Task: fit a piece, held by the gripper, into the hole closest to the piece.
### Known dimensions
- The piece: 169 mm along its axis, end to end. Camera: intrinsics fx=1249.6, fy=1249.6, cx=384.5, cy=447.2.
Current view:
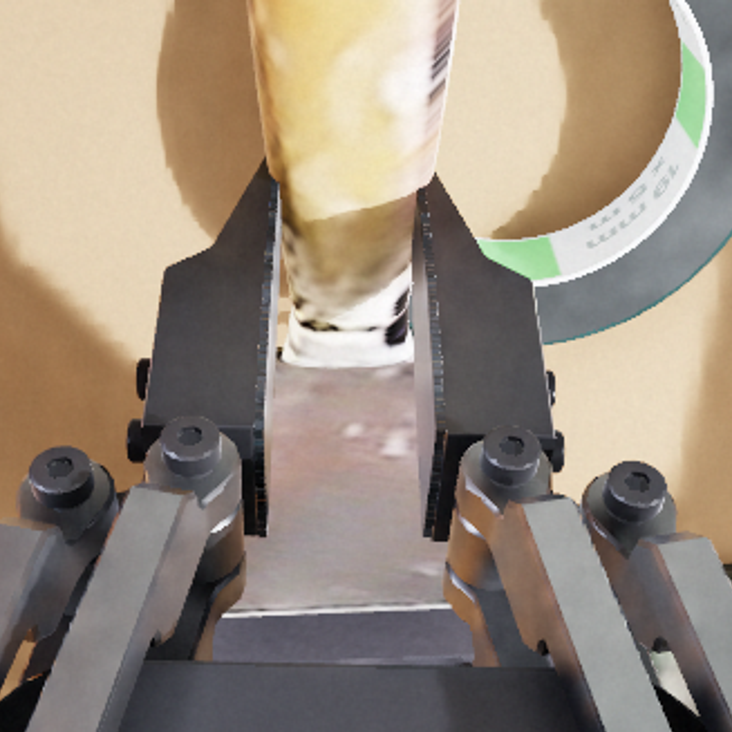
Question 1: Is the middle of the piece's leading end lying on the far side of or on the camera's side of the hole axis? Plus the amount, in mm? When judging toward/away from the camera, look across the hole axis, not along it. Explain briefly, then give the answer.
Leading end at (343, 611), hole at (357, 667)
Gap along the axis ≈ 17.6 mm
Pushed straight in, it lands at (342, 657)
Its miss has a component of 9.3 px away from the camera
Scale that way ≈ 3.9 px/mm
Offset = 9.3 / 3.9 = 2.4 mm
So: 2.4 mm to the far side
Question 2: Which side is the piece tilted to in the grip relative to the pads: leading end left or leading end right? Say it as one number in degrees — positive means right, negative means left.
2
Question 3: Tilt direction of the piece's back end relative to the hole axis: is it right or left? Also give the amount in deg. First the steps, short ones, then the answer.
Leading end at (343, 611)
50 mm back along its center line: (342, 456)
If it were straight, that would be at (346, 452)
The difference has a component of 3.7 px left
At about 5.56 px/mm, that's 3.7 / 5.56 = 0.7 mm
Its back end leans asin(0.7 / 50) = 1° that way, so its leading end points right
So: 1 degree left
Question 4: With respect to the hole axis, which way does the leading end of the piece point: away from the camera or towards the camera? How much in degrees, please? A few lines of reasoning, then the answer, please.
Leading end at (343, 611)
50 mm back along its center line: (342, 456)
If it were straight, that would be at (346, 452)
The difference has a component of 4.3 px towards the camera
At about 4.14 px/mm, that's 4.3 / 4.14 = 1.0 mm
Its back end leans asin(1.0 / 50) = 1° that way, so its leading end points away from the camera
So: 1 degree away
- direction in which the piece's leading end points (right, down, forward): [-0.02, 0.66, 0.75]
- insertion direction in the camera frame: [-0.04, 0.67, 0.74]
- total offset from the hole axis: 4.2 mm
